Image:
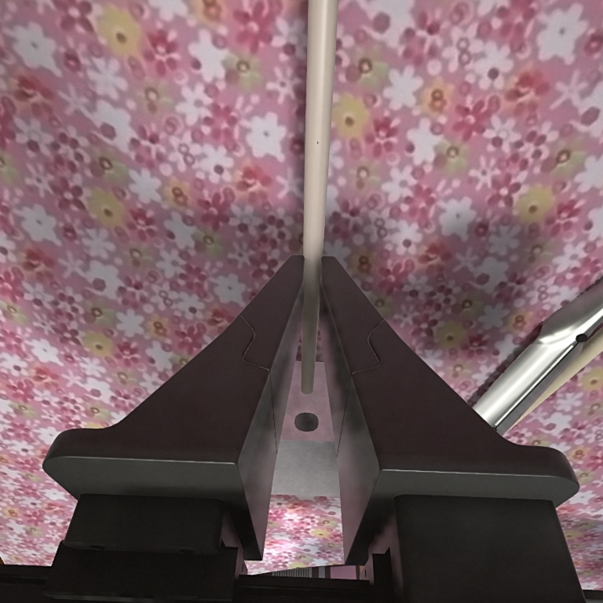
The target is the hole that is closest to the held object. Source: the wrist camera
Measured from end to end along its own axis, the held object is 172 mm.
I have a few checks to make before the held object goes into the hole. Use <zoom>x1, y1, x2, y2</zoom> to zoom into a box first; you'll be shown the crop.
<zoom>240, 310, 390, 460</zoom>
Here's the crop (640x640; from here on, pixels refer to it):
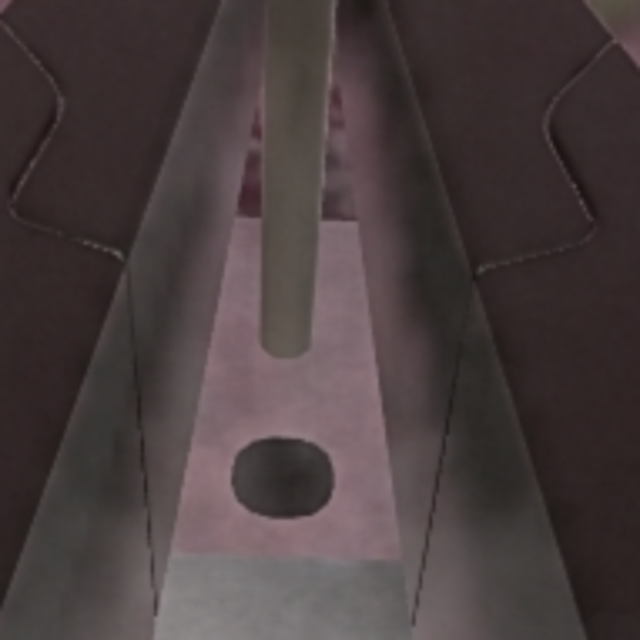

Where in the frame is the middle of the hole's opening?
(282, 477)

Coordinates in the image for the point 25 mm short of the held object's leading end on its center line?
(295, 106)

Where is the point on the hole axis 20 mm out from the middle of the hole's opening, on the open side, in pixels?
(289, 315)

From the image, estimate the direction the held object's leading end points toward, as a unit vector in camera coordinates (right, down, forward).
[-0.02, 0.82, 0.57]

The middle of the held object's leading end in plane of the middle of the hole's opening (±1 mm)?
No

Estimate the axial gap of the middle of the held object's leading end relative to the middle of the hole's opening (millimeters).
19 mm

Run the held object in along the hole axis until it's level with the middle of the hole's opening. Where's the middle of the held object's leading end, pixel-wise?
(279, 496)

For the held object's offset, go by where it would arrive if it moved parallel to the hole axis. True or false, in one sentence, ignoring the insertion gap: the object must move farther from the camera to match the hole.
True, it must move farther from the camera.

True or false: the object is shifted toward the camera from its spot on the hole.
True
